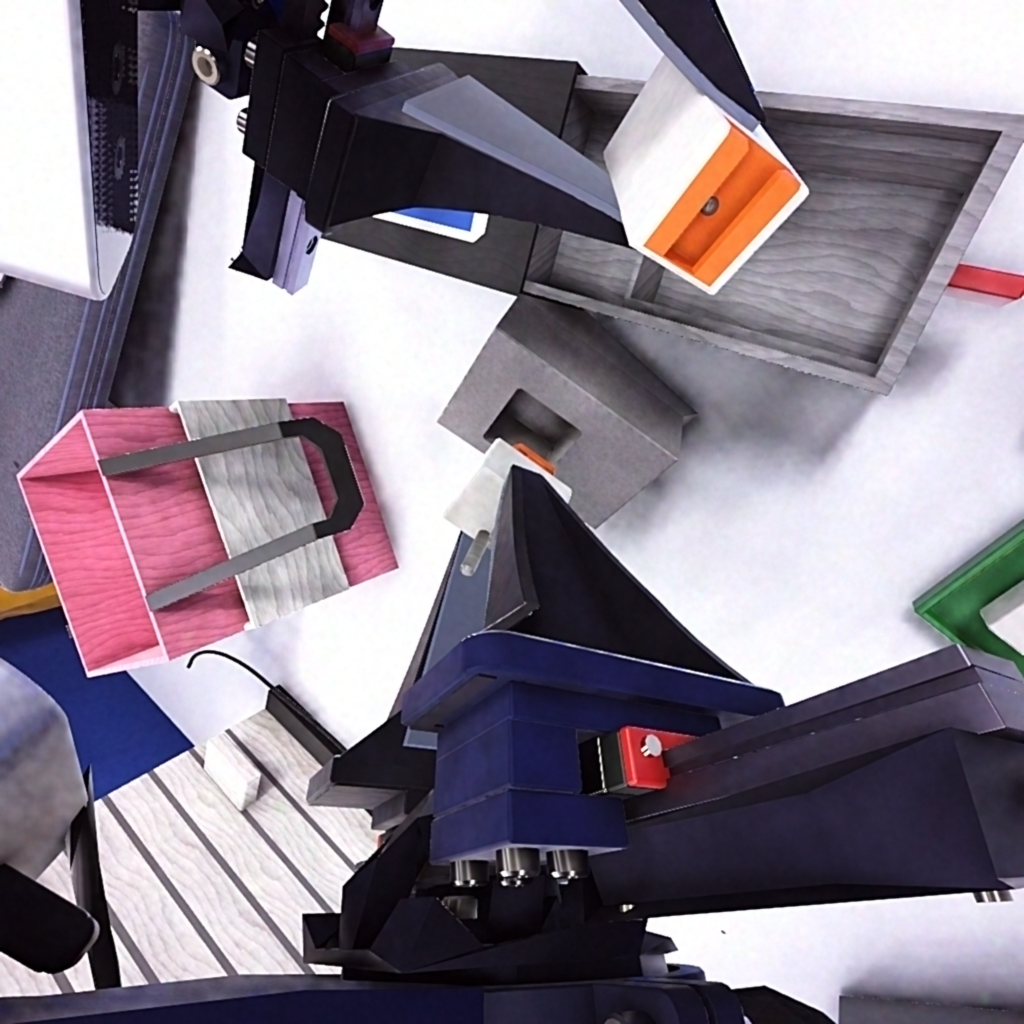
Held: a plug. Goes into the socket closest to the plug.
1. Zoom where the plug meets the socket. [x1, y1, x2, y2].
[380, 310, 700, 630]
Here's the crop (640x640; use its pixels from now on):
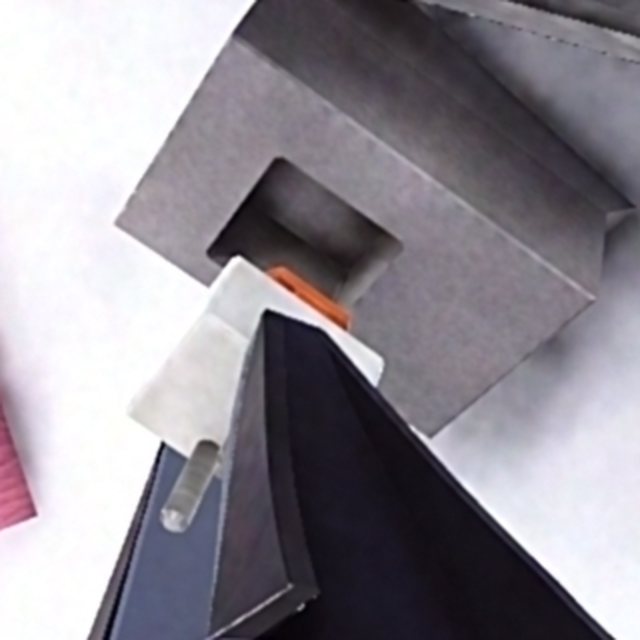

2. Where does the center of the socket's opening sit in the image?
(301, 250)

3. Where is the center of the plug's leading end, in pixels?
(279, 331)

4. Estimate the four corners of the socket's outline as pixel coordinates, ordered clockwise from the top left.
(277, 153), (407, 245), (322, 336), (203, 254)

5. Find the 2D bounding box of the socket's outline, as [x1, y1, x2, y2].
[203, 153, 407, 336]

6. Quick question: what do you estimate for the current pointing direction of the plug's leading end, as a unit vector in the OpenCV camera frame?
[0.30, -0.64, 0.71]

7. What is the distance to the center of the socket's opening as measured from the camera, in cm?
19.1 cm

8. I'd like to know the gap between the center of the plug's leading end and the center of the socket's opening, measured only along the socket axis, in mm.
30.2 mm

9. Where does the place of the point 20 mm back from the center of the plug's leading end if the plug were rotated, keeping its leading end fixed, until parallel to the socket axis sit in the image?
(241, 418)

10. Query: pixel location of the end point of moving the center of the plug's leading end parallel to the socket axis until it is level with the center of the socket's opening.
(327, 224)

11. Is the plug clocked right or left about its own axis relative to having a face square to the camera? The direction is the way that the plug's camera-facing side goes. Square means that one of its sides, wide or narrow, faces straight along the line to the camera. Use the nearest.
Right

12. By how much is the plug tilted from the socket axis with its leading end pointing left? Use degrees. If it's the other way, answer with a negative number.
-1

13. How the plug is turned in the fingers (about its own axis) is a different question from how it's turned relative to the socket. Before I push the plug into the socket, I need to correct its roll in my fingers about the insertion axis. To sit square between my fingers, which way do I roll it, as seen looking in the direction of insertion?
Counterclockwise

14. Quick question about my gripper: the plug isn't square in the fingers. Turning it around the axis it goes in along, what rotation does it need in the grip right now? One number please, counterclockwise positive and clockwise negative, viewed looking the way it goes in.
2°

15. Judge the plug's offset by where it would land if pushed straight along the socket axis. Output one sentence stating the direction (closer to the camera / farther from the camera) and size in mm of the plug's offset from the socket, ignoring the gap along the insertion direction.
The plug is 7.2 mm closer to the camera.

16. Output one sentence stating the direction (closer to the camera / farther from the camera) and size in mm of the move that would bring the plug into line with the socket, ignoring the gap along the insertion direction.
Move it 7.2 mm farther from the camera.
